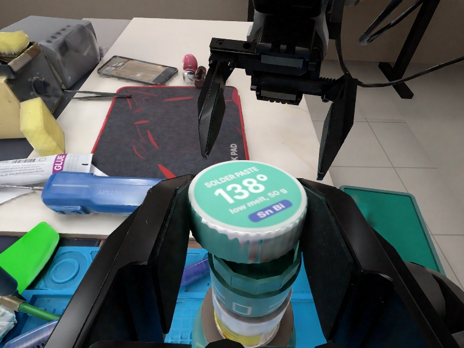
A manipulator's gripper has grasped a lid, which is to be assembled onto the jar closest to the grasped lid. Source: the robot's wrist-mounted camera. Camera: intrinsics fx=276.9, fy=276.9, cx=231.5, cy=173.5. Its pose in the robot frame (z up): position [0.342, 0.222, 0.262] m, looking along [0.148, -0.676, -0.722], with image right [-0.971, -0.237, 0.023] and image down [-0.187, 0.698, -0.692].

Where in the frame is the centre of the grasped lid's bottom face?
(245, 218)
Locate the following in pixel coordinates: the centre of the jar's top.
(256, 237)
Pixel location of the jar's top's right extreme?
(303, 245)
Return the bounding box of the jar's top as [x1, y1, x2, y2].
[209, 200, 303, 284]
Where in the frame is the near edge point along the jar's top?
(251, 283)
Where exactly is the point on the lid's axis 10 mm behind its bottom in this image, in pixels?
(247, 195)
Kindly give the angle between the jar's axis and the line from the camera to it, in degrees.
31°
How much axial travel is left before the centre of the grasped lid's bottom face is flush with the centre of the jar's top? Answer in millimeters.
7 mm
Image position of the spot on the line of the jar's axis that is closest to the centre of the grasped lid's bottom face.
(258, 227)
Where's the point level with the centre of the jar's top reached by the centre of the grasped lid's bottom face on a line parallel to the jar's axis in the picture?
(244, 229)
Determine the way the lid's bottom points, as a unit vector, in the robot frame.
[-0.04, 0.21, -0.98]
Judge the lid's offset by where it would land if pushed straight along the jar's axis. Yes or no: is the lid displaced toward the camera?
No
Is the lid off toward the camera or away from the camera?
away from the camera
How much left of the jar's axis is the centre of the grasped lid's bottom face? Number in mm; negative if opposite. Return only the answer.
+5
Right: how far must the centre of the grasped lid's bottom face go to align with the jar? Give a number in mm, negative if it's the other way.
+5
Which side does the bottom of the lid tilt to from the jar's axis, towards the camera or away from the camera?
Towards
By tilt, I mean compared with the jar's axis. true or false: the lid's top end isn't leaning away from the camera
false
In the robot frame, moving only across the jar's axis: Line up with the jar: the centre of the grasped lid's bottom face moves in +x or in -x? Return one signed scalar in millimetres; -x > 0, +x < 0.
+5
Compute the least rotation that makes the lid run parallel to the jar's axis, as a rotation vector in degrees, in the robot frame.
[-12, -2, 0]
